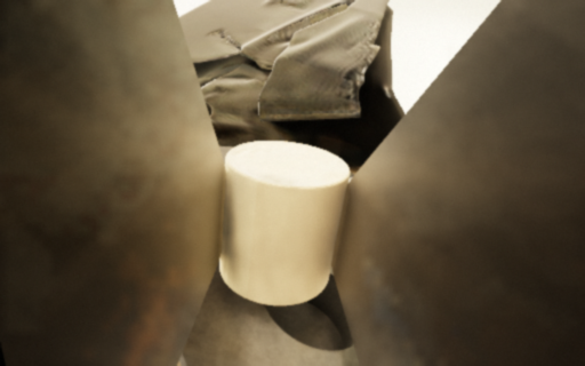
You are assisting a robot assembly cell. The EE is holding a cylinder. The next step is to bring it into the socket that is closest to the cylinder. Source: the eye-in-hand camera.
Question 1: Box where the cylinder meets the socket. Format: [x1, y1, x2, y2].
[90, 56, 400, 366]
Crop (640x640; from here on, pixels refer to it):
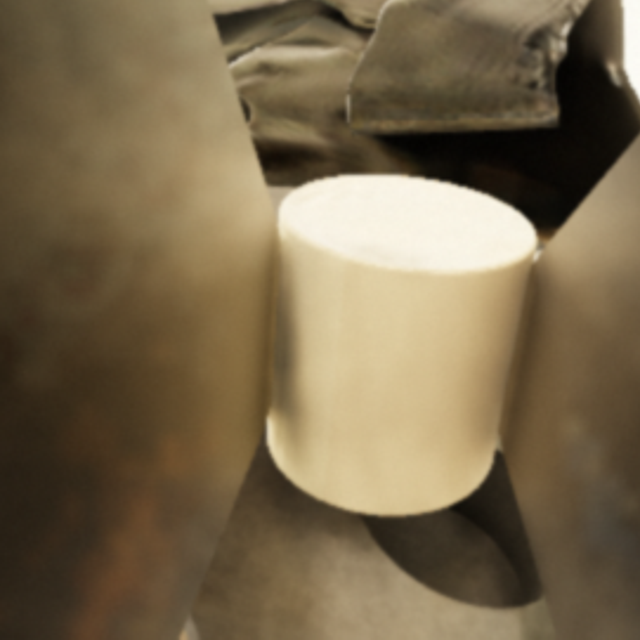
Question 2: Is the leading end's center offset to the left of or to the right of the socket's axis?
left
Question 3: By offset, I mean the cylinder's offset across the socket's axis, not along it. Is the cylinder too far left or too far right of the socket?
left
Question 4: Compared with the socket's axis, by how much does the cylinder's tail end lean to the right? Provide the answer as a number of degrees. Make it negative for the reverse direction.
-13
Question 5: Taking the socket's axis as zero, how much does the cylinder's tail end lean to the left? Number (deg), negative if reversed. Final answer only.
+13
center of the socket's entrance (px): [463, 507]
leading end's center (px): [381, 437]
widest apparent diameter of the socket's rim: 233 px
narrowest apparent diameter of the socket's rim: 154 px
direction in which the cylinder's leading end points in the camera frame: [-0.12, 0.91, 0.40]
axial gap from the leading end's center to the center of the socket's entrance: 5.1 mm
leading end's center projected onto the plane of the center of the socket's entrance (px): [368, 467]
